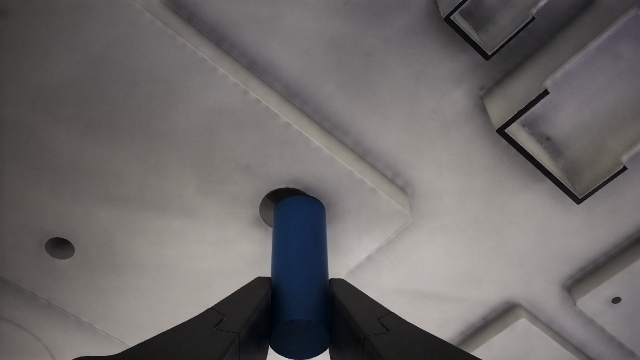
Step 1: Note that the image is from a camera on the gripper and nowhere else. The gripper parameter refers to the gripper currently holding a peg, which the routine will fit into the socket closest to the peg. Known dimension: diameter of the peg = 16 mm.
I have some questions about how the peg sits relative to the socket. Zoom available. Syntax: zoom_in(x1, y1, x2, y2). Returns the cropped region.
zoom_in(210, 130, 440, 360)
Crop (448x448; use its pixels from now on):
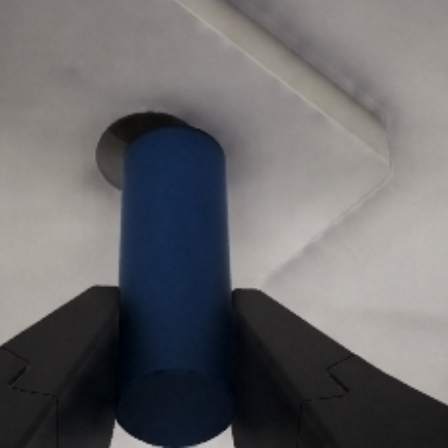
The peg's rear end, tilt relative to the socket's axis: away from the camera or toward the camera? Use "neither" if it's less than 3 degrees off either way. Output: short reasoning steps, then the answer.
Leading end at (174, 161)
30 mm back along its center line: (174, 304)
If it were straight, that would be at (174, 293)
The difference has a component of 12.0 px away from the camera
At about 5.33 px/mm, that's 12.0 / 5.33 = 2.3 mm
Its rear end leans asin(2.3 / 30) = 4° that way, so its leading end points toward the camera
Answer: away
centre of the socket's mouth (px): (150, 156)
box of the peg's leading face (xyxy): [123, 122, 225, 198]
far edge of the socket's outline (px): (150, 198)
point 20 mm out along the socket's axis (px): (148, 240)
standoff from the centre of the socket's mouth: 1.6 mm
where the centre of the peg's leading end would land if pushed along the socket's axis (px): (174, 155)
